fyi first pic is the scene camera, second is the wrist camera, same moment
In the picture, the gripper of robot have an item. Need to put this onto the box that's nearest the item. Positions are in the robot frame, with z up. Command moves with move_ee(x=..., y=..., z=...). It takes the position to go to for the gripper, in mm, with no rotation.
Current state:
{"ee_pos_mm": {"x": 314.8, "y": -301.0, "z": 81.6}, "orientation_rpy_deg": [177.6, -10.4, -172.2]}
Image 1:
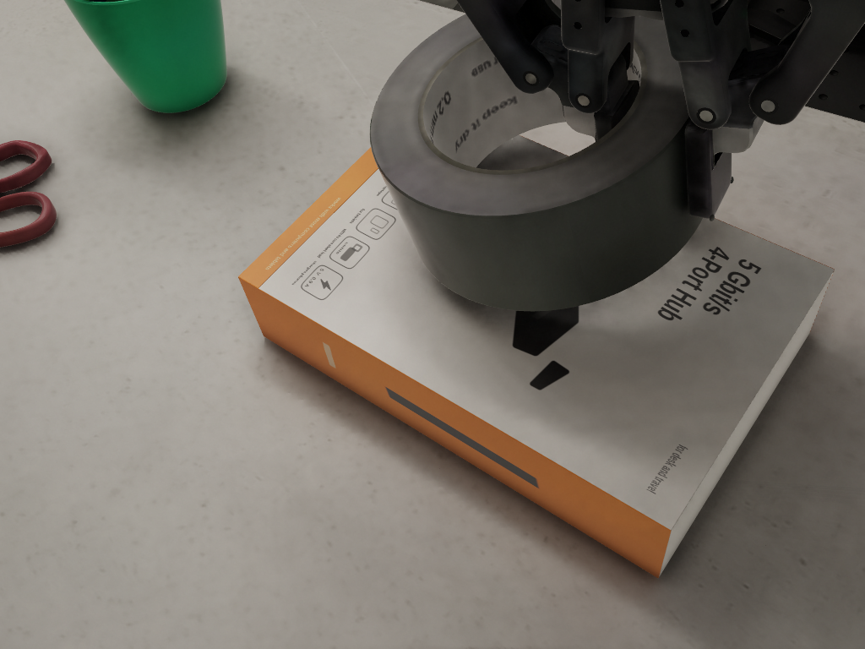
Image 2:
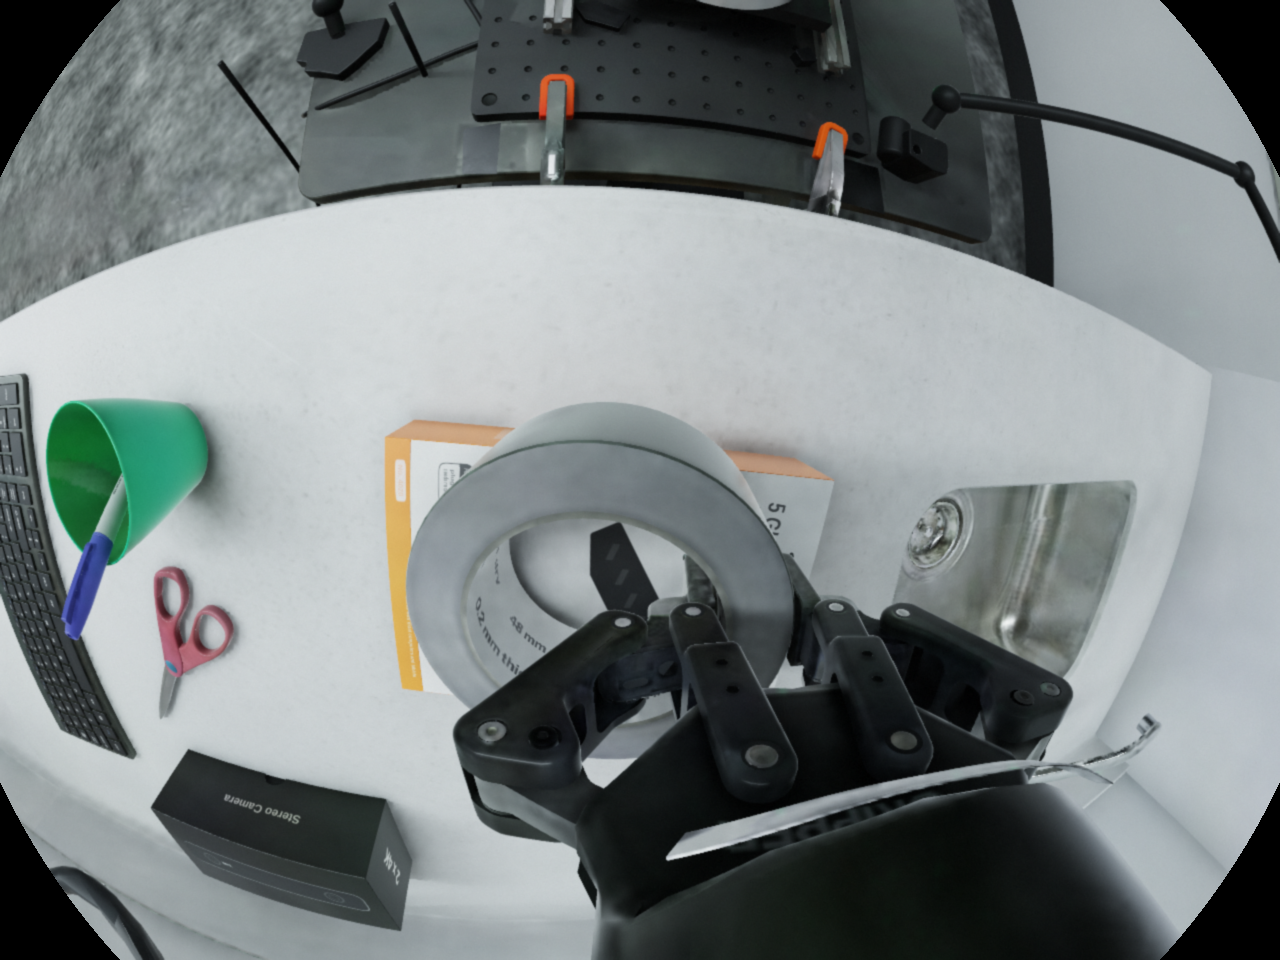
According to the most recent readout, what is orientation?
[177.6, -10.4, -172.2]
